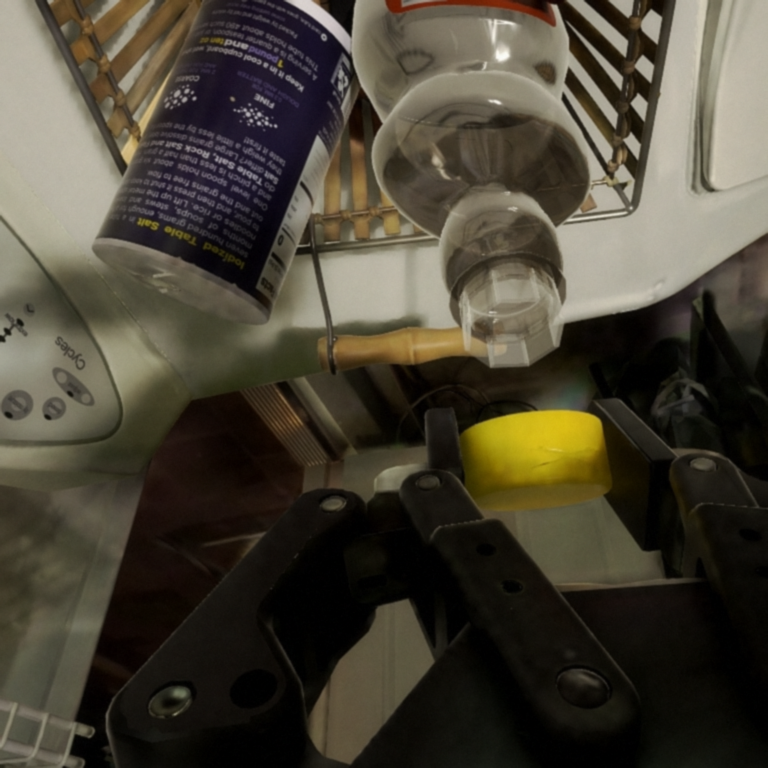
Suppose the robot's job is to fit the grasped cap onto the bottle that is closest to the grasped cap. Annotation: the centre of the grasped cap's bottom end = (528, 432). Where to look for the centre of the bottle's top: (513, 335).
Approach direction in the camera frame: [0.01, -0.76, 0.65]
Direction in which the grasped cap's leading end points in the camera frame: [-0.06, -0.93, 0.36]
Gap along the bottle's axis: 35.7 mm
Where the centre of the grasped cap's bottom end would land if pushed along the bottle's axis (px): (510, 329)
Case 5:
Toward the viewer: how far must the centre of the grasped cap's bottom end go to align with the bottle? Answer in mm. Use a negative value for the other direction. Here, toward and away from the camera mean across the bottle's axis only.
-2.4
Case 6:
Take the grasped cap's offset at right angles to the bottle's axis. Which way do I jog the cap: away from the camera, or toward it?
away
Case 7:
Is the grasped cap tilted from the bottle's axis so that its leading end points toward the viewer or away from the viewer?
Toward
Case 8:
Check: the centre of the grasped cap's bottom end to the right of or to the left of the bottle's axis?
Left
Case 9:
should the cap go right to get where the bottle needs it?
yes
